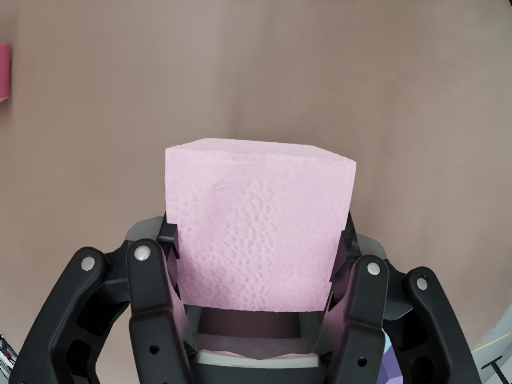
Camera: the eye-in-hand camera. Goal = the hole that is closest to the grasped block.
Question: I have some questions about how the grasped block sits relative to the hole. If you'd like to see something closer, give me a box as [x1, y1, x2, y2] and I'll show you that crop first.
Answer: [70, 90, 350, 370]
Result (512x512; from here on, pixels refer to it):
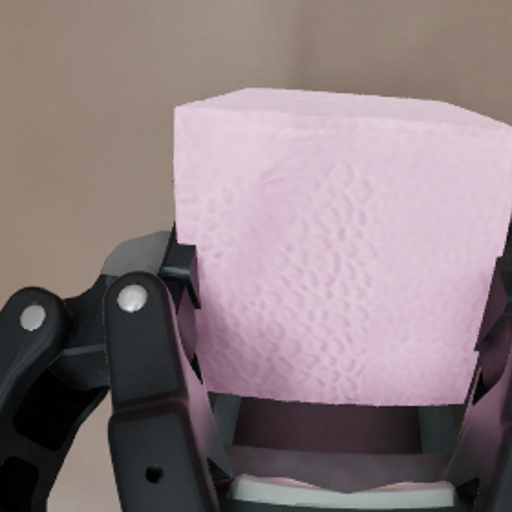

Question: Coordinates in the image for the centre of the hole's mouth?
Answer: (337, 353)

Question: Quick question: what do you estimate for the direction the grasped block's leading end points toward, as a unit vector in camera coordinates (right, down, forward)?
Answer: [-0.07, 0.96, 0.26]

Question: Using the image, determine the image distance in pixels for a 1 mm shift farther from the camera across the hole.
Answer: 2.7

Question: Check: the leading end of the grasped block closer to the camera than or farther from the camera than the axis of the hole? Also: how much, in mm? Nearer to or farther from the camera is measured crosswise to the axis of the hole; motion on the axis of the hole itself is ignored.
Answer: farther, 1 mm

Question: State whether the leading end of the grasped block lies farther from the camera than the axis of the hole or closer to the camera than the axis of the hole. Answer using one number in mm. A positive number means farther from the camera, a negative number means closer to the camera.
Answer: 1

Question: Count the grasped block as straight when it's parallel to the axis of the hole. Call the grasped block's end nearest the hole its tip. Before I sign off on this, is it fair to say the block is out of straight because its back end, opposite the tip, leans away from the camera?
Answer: Yes

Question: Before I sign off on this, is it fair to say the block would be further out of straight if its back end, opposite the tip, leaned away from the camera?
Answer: Yes

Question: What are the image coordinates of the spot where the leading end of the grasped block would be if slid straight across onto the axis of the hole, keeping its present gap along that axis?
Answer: (339, 333)

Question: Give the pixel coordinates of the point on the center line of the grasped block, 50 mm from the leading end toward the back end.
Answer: (343, 145)

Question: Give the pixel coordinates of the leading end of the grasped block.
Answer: (330, 328)

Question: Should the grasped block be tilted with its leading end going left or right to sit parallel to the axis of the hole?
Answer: left

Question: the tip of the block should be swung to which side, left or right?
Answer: left

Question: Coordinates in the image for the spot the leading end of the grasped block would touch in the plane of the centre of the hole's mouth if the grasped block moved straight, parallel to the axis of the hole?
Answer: (328, 348)

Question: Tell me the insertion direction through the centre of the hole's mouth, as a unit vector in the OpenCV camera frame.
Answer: [-0.08, 0.85, 0.52]

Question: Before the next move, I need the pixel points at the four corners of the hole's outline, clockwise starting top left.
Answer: (248, 270), (429, 283), (458, 454), (206, 440)

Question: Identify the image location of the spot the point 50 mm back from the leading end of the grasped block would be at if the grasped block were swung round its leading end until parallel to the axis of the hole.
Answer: (347, 167)
